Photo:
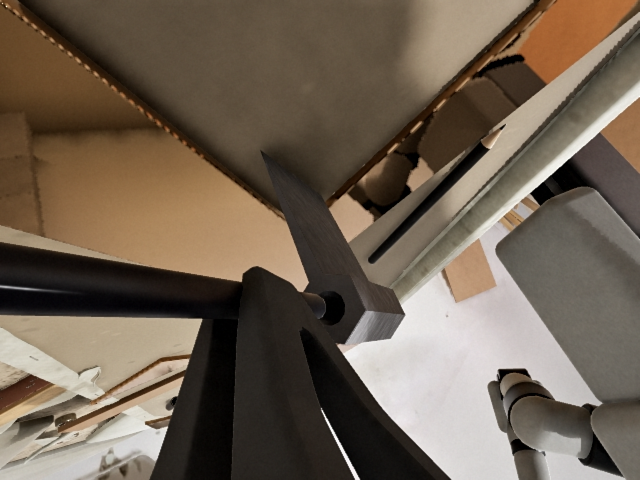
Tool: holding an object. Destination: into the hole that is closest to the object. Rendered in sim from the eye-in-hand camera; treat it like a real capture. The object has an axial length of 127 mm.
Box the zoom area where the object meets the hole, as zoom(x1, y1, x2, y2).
zoom(270, 250, 370, 350)
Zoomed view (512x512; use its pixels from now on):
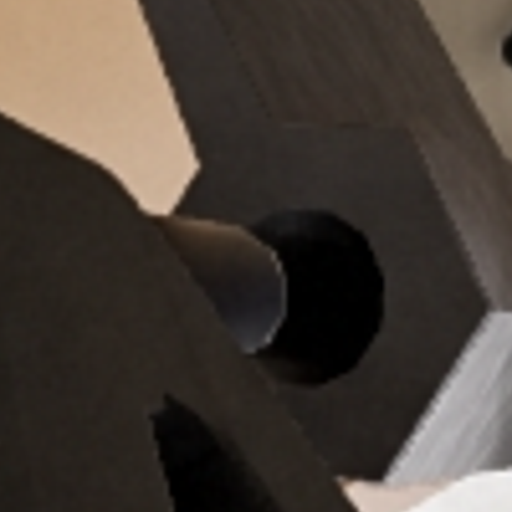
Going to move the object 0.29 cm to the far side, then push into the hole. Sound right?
Yes. It's already straight, so go ahead.
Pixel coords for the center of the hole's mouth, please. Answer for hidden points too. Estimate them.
(300, 296)
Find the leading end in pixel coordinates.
(236, 295)
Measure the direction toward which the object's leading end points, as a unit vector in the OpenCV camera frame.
[0.41, 0.20, 0.89]
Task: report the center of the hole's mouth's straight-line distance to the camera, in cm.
12.5 cm
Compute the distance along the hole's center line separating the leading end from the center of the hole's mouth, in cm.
1.56
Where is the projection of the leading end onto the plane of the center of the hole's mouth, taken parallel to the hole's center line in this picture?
(342, 305)
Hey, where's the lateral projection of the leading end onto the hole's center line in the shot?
(190, 285)
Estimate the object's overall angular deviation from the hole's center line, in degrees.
0
